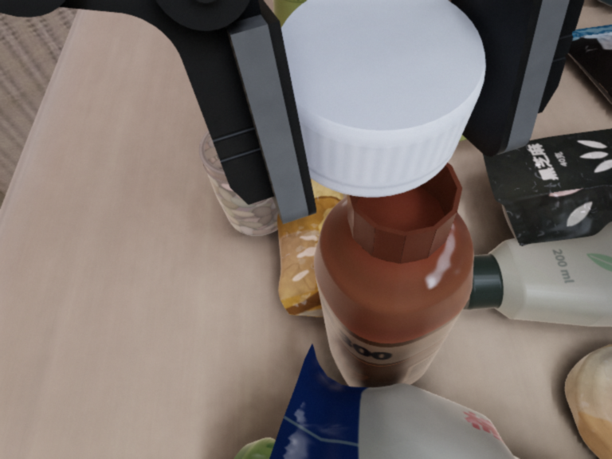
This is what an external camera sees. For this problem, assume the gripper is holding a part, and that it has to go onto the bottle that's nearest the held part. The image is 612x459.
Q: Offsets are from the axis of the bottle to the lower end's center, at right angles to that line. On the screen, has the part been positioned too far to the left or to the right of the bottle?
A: It has been positioned too far to the left.
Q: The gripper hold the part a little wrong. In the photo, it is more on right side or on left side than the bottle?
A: Left side
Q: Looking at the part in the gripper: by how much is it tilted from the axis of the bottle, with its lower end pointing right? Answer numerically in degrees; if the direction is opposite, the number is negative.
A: -4
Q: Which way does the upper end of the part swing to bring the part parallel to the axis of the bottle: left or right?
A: Left
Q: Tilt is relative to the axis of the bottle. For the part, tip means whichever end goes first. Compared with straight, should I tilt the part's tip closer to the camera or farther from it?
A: Closer to the camera.
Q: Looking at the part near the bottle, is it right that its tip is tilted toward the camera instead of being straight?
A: No
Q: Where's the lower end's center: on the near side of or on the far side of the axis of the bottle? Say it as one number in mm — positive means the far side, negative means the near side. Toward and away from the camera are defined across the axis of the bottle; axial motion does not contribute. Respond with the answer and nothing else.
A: -9
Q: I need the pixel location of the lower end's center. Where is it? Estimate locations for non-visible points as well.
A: [367, 124]
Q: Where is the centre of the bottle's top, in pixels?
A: [403, 187]
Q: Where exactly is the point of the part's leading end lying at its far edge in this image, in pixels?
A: [376, 61]
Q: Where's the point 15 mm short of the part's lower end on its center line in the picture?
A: [374, 72]
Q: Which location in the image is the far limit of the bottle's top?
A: [407, 145]
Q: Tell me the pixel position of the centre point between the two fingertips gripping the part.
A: [385, 139]
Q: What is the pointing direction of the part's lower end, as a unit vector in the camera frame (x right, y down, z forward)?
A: [0.04, 0.44, 0.90]
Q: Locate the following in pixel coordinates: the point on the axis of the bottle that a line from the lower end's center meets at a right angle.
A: [418, 98]
